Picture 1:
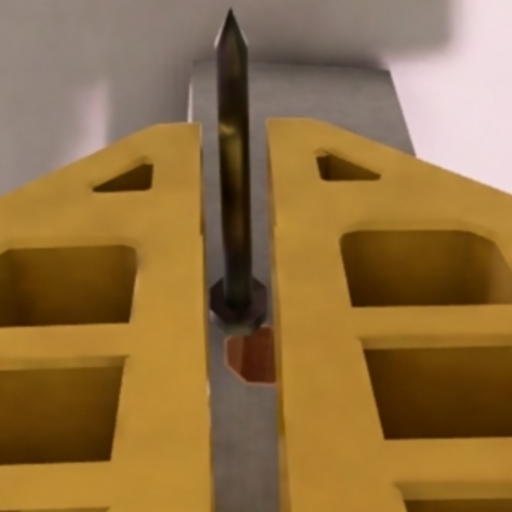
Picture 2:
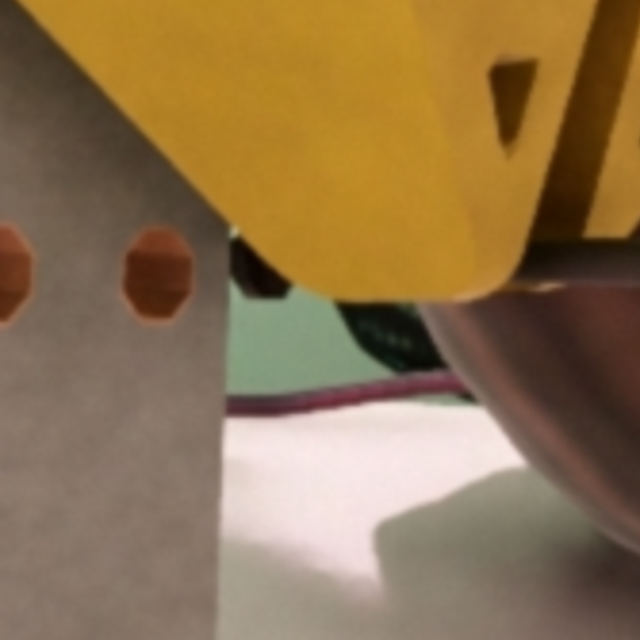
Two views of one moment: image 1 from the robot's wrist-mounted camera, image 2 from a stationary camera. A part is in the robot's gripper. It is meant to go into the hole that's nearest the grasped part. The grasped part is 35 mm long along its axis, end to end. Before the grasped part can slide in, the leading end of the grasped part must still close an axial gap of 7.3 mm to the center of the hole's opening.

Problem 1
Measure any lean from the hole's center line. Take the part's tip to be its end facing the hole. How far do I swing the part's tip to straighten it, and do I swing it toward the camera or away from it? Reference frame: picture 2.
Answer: 5°, away from the camera

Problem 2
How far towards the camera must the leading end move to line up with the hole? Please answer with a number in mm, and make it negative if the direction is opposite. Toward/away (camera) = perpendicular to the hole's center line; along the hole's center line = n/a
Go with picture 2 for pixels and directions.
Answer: 2

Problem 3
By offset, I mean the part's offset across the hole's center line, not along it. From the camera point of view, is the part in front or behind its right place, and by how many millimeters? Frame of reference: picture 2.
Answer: Behind, 2 mm

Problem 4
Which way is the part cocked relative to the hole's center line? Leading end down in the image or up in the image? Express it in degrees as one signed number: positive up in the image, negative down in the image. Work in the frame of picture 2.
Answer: -5

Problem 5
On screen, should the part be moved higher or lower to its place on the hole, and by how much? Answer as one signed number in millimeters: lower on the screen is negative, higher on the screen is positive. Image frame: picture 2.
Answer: -2 mm

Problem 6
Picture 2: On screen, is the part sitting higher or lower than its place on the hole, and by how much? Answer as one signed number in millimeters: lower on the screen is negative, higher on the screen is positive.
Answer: +2 mm
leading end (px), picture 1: [238, 309]
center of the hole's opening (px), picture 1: [259, 353]
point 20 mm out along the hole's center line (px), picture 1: [274, 189]
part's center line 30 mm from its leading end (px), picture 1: [231, 54]
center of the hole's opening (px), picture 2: [158, 275]
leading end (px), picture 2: [256, 259]
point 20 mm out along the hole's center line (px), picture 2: [366, 302]
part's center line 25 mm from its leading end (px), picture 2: [578, 261]
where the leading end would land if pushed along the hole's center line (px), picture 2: [186, 251]
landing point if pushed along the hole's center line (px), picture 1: [233, 367]

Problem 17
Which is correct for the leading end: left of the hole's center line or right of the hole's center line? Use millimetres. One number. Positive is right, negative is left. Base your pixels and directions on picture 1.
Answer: -2
